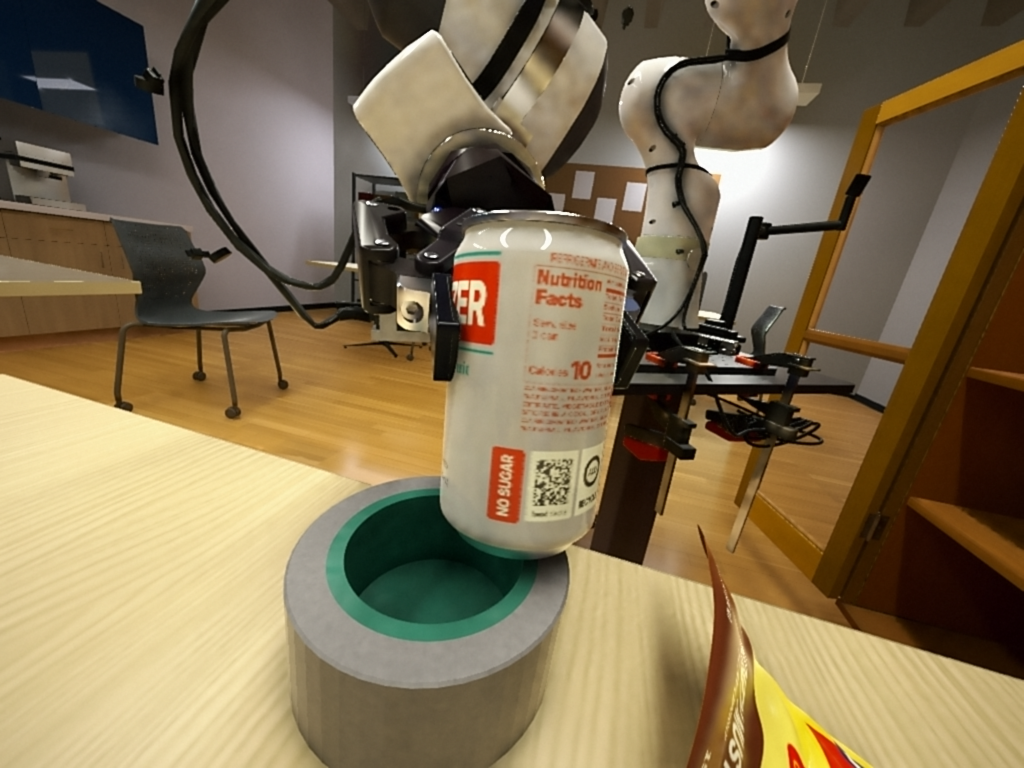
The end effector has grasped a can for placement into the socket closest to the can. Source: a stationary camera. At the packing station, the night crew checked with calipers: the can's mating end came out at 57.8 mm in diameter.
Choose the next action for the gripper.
Tilt the can's upper end 3° right and 7° toward the camera, pivoting on its lower end. Shift the can 27 mm left and 12 mm toward the camera. Then guide it straight in.
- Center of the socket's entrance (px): (438,545)
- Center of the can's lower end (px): (515,522)
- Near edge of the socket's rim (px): (417,623)
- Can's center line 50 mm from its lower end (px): (527,394)
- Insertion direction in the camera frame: [-0.13, 0.95, 0.29]
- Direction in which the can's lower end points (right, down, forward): [-0.09, 0.98, 0.17]
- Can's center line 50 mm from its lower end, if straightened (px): (535,399)
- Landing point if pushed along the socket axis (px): (514,531)
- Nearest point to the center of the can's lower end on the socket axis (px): (438,535)
